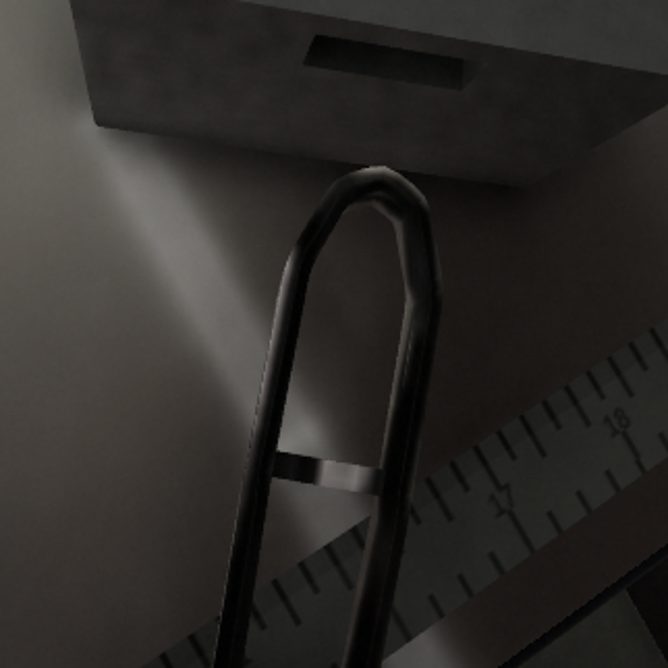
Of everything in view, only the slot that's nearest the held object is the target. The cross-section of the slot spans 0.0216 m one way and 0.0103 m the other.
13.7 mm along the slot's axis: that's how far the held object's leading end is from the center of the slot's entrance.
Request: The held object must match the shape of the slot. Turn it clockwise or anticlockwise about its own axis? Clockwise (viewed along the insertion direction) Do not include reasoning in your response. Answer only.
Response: Clockwise
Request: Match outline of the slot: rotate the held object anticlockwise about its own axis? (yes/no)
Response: No
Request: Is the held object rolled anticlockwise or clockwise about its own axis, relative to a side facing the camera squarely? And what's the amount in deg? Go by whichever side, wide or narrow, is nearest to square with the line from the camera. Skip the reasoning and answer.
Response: Clockwise, 6°
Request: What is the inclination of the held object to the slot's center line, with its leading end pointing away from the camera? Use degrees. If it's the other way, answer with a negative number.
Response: 2
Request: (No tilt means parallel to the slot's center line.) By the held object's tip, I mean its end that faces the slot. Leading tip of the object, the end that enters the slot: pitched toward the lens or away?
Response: Away
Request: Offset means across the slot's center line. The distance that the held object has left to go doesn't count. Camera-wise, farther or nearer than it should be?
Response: Farther
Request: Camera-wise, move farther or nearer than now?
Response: Nearer
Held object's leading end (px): [381, 175]
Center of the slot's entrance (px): [392, 64]
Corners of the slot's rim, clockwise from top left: [315, 34], [488, 63], [461, 90], [301, 65]
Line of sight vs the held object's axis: 73°
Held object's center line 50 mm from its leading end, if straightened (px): [346, 591]
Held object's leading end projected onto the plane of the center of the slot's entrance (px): [390, 72]
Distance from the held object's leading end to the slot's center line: 3.0 mm
